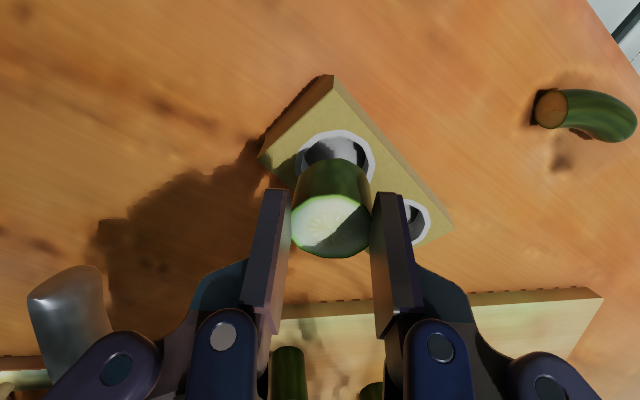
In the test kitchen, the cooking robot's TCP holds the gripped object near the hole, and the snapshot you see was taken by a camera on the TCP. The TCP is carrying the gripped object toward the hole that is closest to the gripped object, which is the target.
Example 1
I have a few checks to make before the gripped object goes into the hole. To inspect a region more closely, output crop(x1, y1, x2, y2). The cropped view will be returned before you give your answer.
crop(240, 100, 410, 270)
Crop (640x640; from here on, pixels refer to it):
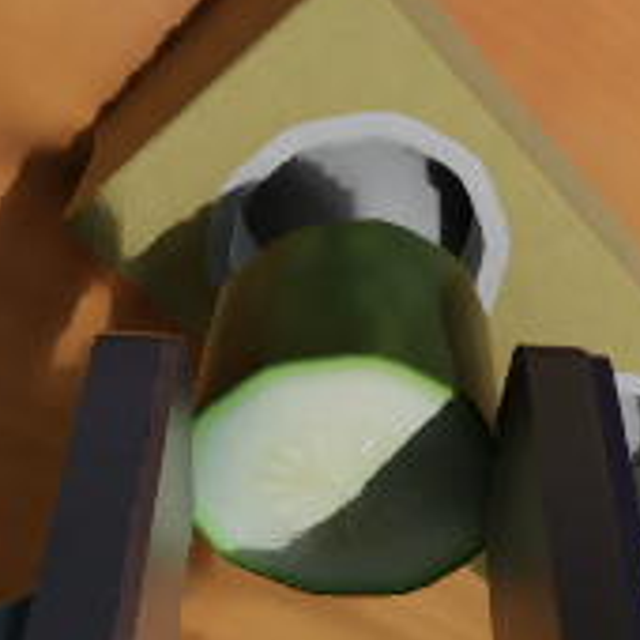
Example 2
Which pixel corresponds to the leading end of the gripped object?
[350, 343]
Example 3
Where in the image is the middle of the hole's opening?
[357, 254]
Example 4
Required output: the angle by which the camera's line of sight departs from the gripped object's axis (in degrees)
36 deg
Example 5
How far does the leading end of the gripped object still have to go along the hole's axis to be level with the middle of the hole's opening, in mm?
22.7 mm
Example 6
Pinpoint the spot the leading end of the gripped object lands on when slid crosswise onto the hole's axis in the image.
[353, 363]
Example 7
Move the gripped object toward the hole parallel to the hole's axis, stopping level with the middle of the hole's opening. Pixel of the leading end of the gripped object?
[354, 236]
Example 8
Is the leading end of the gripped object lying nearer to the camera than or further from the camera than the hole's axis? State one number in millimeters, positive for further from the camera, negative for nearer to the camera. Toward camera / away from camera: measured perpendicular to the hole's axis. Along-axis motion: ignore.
-2.7
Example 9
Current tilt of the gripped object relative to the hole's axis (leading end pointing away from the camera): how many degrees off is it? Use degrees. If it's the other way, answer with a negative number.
1
